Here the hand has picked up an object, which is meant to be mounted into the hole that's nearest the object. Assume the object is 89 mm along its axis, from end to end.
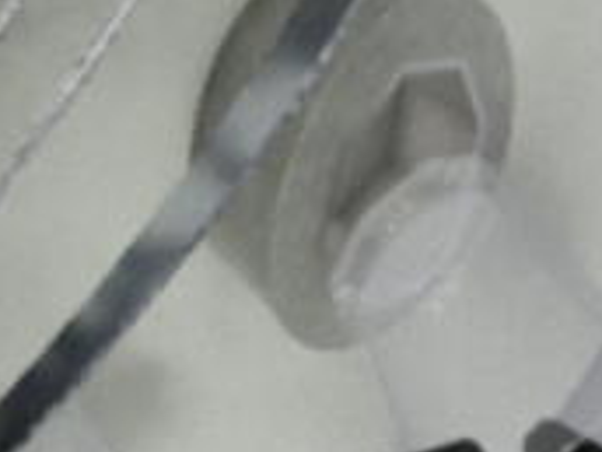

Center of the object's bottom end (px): (409, 240)
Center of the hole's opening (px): (408, 183)
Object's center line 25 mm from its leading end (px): (452, 304)
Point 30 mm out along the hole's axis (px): (470, 234)
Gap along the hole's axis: 16.9 mm
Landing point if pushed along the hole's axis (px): (375, 210)
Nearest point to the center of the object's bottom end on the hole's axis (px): (443, 211)
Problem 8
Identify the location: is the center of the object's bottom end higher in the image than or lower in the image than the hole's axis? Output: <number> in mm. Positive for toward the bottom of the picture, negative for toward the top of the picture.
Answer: 13.2
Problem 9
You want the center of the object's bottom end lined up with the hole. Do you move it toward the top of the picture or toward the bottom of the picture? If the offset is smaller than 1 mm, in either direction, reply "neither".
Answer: Up
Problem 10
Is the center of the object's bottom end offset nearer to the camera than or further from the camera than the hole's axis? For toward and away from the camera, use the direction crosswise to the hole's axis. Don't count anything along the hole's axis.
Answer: Nearer
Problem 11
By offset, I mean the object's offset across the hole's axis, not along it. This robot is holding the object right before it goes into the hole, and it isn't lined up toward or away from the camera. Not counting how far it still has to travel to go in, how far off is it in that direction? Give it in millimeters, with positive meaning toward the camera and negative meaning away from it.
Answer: +9.2 mm
